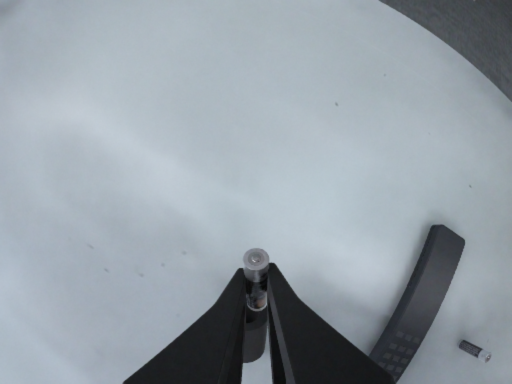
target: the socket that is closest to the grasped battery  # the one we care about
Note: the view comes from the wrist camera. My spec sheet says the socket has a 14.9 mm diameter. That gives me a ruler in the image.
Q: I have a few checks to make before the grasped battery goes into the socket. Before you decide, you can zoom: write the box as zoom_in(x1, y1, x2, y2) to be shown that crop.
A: zoom_in(200, 220, 310, 330)
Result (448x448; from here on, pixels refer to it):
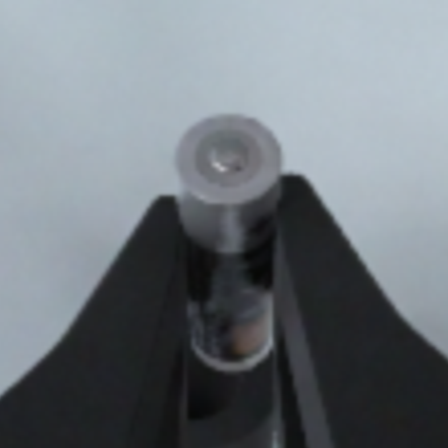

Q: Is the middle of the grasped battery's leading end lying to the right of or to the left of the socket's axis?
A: right

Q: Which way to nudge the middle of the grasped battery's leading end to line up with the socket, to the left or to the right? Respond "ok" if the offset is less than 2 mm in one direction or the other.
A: left

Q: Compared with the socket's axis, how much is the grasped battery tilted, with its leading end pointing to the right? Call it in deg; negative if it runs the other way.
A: 2

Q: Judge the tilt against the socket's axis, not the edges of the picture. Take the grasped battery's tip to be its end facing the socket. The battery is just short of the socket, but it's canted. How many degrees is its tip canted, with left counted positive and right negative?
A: -2°

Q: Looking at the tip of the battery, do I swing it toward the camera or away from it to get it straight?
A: Toward

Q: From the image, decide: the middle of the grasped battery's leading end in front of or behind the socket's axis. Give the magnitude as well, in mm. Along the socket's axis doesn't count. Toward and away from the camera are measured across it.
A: 0.3 mm behind

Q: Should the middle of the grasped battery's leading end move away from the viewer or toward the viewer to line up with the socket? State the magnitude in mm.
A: 0.3 mm toward
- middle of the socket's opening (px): [185, 375]
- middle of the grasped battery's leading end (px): [232, 337]
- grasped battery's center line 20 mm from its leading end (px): [230, 268]
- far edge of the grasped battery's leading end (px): [232, 301]
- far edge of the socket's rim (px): [188, 333]
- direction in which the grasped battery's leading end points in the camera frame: [0.01, 0.73, 0.68]
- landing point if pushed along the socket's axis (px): [229, 375]
